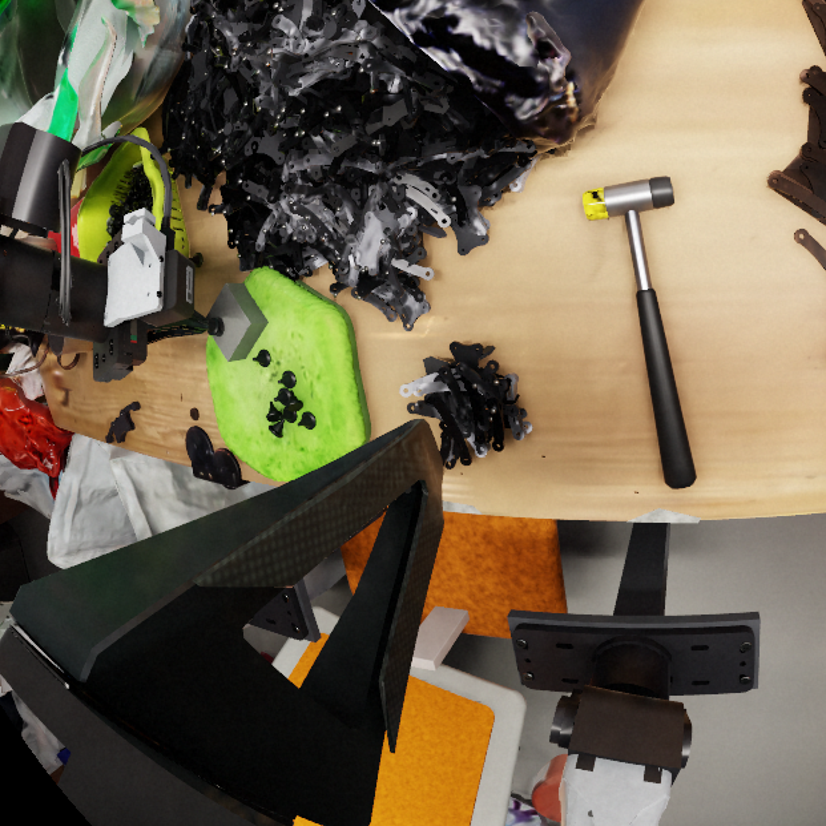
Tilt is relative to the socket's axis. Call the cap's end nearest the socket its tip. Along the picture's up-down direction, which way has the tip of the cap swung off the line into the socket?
Downward
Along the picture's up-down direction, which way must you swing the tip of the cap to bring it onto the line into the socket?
Upward
